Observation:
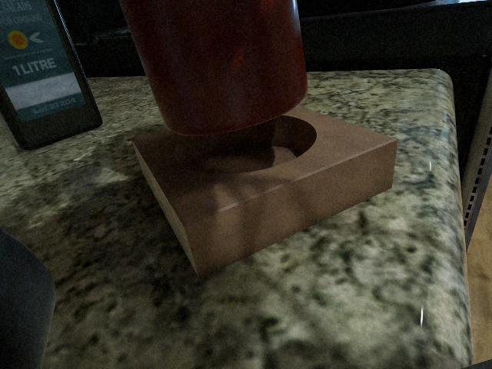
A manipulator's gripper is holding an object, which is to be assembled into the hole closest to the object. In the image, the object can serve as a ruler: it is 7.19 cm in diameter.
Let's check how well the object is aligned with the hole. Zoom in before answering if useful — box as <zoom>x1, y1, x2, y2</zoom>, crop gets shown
<zoom>110, 0, 350, 240</zoom>
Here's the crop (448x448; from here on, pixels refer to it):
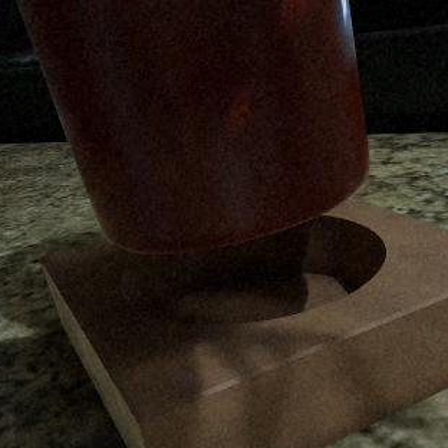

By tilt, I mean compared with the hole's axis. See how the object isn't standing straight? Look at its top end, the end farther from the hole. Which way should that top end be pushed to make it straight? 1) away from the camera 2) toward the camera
2

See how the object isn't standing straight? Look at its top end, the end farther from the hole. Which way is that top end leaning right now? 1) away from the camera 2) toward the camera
1

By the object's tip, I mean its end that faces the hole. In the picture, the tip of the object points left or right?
right

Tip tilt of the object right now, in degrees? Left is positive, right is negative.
-5°

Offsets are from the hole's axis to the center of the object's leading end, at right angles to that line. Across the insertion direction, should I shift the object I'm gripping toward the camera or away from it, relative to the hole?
I should shift it toward the camera.

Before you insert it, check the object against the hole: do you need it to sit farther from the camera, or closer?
Closer

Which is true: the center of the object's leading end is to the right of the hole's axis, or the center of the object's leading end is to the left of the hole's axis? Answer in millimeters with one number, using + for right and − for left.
-1.8
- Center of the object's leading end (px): (237, 206)
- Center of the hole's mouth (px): (251, 258)
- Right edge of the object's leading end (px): (362, 175)
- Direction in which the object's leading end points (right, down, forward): [0.23, 0.86, 0.46]
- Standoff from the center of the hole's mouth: 14.4 mm
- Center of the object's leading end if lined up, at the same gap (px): (244, 208)
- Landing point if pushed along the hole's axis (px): (244, 256)
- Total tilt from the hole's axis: 6 degrees
